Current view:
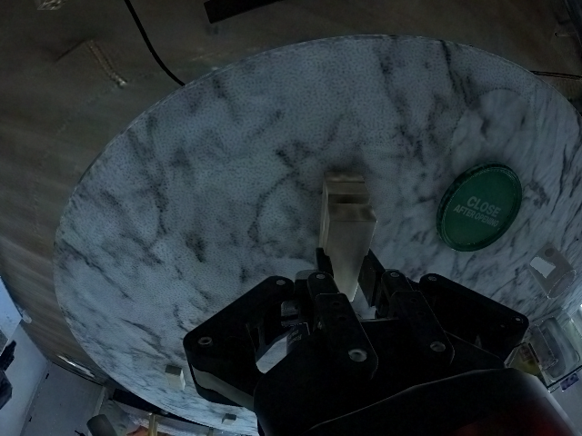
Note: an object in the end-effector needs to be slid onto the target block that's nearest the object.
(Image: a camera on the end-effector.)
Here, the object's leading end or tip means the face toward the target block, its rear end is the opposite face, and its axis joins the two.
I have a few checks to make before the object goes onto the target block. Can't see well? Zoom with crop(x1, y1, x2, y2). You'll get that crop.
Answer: crop(270, 160, 440, 330)
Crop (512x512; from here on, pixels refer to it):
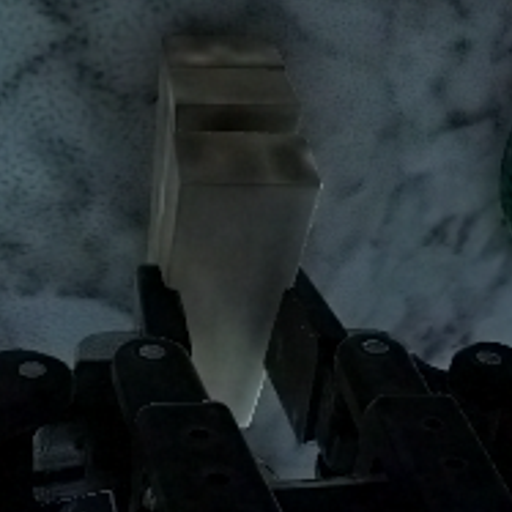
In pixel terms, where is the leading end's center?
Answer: (213, 274)
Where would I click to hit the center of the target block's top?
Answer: (220, 256)
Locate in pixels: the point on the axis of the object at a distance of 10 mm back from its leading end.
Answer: (219, 310)
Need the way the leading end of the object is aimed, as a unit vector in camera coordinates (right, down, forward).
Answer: [0.01, -0.64, 0.77]
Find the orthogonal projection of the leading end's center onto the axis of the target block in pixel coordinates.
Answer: (223, 272)
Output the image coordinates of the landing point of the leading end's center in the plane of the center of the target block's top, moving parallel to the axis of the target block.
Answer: (210, 258)
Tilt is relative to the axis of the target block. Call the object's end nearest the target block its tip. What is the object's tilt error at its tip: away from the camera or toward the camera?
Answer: The tip is off by 5° toward the camera.
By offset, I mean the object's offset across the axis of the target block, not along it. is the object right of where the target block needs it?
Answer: no
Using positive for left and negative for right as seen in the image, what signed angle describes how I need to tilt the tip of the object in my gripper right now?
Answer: 2°
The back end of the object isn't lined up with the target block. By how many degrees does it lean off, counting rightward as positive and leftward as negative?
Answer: -2°
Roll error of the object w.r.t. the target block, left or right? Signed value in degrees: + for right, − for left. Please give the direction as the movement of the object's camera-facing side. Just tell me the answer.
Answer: 1
